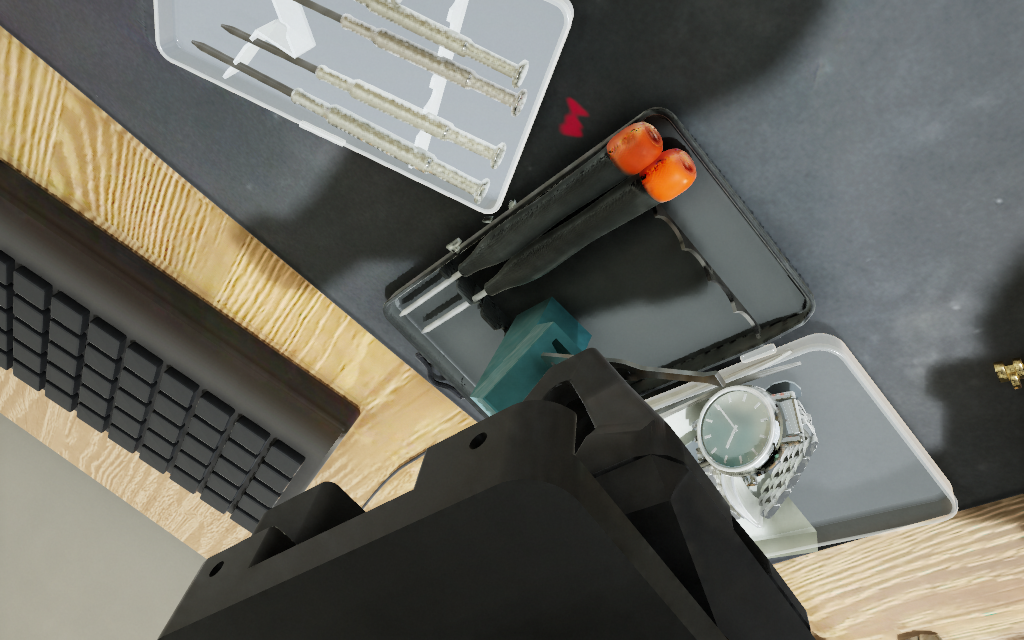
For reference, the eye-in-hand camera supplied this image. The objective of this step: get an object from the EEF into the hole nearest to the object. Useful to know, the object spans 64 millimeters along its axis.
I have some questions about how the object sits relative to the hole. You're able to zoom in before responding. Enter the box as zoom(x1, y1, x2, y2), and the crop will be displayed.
zoom(500, 310, 600, 410)
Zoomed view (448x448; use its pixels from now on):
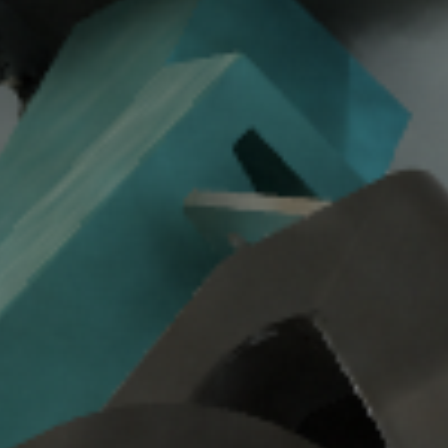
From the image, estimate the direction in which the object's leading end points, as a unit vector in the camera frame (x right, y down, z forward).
[-0.52, -0.01, 0.85]
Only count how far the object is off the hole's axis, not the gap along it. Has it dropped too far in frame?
Yes
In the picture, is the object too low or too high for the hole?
It's too low in the picture.
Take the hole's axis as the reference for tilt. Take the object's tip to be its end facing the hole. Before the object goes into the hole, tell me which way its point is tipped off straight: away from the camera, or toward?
Toward
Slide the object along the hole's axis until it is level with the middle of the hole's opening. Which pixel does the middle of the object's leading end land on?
[201, 235]
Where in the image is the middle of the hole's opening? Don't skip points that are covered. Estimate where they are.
[279, 187]
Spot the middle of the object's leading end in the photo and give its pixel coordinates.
[209, 234]
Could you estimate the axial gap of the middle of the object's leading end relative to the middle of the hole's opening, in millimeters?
1.4 mm
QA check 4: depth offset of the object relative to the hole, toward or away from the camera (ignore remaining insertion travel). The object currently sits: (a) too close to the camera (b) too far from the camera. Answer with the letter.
a
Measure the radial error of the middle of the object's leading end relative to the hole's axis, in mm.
6.1 mm
